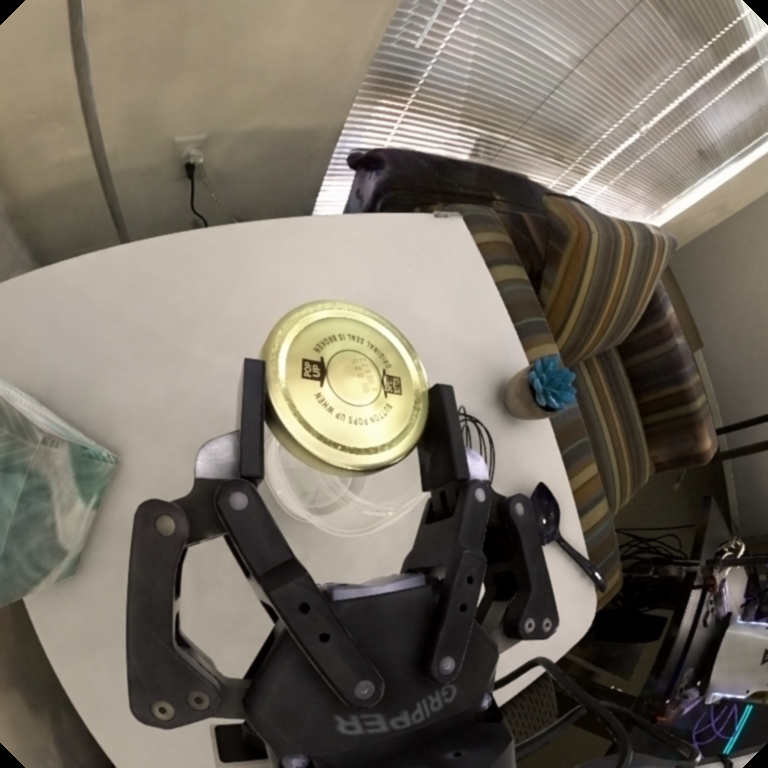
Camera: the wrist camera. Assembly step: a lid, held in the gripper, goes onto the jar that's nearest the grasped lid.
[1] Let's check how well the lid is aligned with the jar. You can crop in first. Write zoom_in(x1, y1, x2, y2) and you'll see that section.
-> zoom_in(100, 180, 560, 640)
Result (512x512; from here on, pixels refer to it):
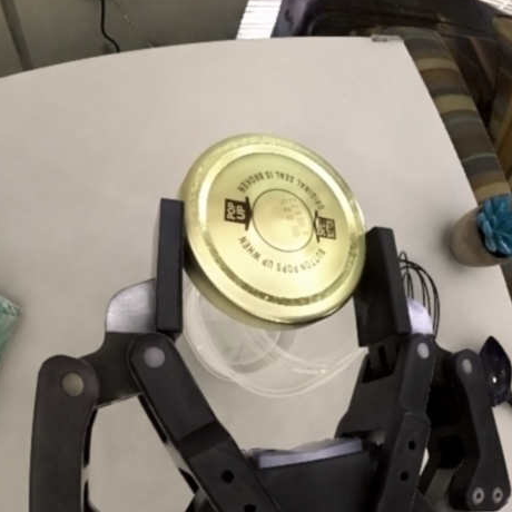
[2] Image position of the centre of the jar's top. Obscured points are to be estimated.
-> [321, 291]
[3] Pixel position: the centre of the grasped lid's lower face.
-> [271, 231]
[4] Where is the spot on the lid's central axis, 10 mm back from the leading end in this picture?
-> [284, 219]
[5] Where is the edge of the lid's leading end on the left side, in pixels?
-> [172, 212]
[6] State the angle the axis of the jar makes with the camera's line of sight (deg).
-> 24°
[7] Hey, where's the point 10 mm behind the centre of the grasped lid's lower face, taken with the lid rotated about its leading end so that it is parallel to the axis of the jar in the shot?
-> [279, 222]
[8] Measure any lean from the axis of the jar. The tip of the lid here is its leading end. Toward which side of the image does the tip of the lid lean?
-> Left
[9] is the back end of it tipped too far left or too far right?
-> right
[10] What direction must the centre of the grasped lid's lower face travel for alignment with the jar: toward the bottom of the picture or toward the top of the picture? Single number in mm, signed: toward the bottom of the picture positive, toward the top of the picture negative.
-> 17
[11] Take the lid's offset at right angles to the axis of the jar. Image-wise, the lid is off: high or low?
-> High
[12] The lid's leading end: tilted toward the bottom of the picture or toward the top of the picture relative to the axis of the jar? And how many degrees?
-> Down, 8°
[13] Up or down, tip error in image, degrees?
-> Down 8°
